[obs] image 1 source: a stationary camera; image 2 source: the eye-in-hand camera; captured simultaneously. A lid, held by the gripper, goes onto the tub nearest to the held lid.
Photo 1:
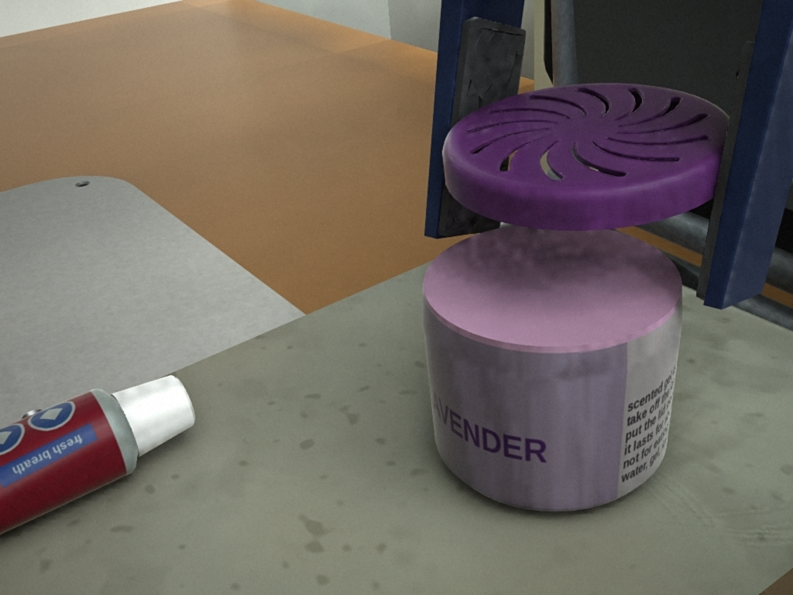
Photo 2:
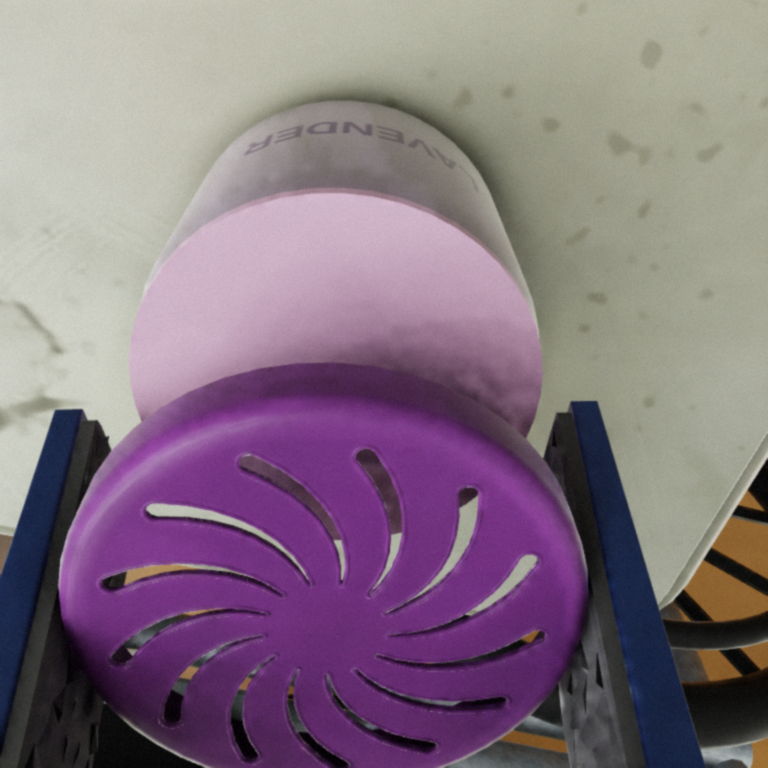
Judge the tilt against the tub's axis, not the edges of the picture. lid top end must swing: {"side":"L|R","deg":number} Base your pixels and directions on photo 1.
{"side":"R","deg":2}
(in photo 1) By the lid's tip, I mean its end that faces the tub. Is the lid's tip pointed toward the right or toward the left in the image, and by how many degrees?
Toward the right, 2°
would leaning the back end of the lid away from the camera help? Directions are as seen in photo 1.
yes
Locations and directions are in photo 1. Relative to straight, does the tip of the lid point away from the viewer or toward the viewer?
away
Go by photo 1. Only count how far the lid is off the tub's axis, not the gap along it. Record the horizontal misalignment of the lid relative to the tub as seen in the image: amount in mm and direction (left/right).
7 mm right
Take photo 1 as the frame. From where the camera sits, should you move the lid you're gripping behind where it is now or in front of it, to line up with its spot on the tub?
In front
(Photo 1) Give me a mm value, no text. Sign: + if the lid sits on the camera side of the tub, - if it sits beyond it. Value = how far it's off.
-12
